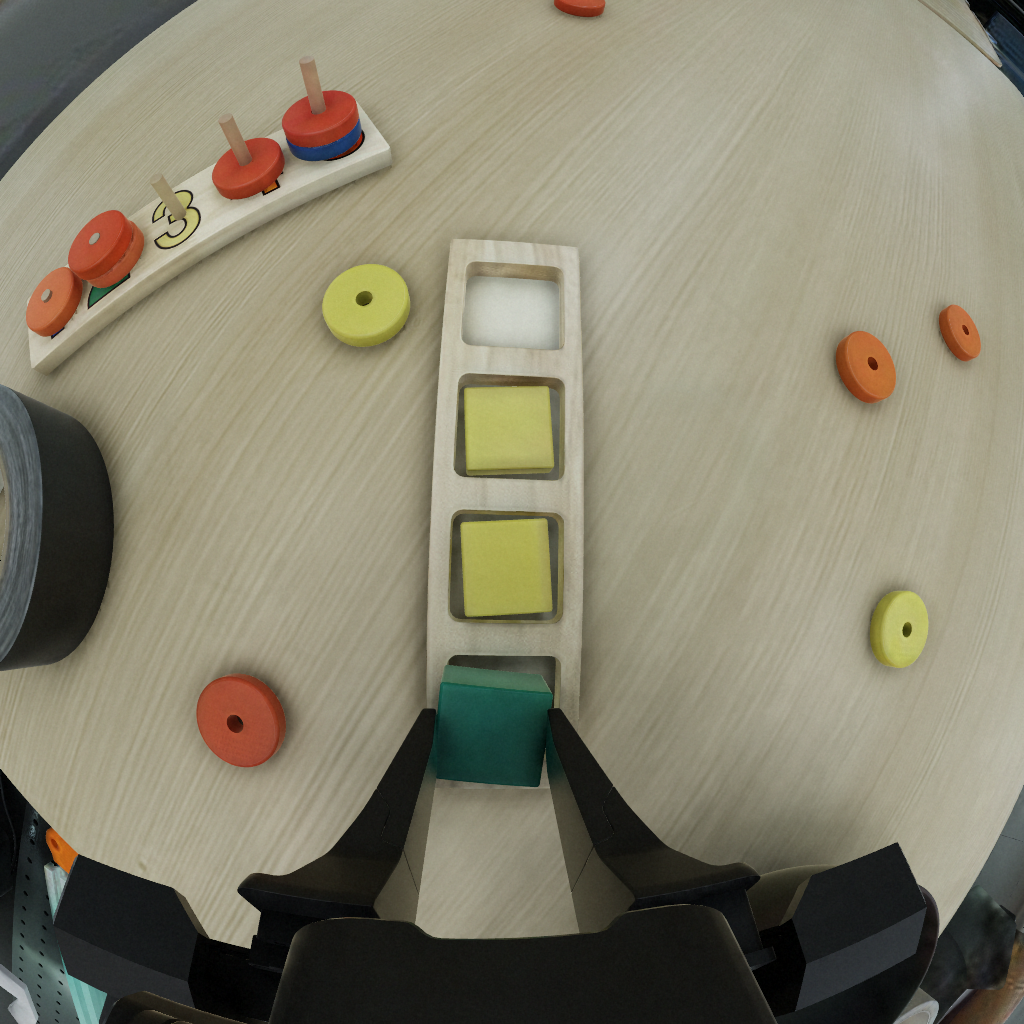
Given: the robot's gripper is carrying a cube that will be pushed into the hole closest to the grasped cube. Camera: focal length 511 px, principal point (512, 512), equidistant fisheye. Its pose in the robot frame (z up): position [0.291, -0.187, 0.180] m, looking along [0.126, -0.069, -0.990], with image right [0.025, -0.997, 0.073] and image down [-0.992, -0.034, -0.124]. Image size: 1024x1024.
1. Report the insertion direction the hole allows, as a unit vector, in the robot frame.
[0.00, 0.00, -1.00]
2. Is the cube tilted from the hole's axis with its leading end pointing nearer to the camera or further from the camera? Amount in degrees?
3° nearer
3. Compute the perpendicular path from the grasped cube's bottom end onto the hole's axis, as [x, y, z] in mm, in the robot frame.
[0.5, -5.3, 0.0]
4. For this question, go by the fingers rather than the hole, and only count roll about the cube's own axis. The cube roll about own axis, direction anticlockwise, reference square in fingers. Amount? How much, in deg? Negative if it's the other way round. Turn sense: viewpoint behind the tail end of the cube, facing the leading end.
-6
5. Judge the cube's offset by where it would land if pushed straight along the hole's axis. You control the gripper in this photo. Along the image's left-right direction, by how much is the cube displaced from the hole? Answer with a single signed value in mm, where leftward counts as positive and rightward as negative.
+5.3 mm
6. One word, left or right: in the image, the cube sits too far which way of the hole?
left
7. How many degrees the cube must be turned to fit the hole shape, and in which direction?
5° counterclockwise
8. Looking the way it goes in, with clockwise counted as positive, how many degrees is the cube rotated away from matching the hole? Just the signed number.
+5
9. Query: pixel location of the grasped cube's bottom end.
(488, 713)
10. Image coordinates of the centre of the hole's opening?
(503, 709)
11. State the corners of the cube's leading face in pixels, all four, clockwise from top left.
(444, 663), (542, 674), (530, 758), (435, 749)
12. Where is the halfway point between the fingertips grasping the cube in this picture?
(487, 719)
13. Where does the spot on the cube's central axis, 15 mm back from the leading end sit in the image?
(490, 727)
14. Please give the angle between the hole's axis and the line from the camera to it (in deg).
15
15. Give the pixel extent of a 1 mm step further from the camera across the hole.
2.7
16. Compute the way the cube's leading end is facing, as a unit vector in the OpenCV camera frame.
[-0.08, 0.07, 0.99]
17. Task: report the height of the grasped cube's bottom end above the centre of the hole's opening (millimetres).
2.9
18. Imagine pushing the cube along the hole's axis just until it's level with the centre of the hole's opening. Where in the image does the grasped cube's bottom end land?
(488, 711)
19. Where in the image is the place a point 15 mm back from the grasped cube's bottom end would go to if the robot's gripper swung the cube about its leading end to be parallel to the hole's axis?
(489, 725)
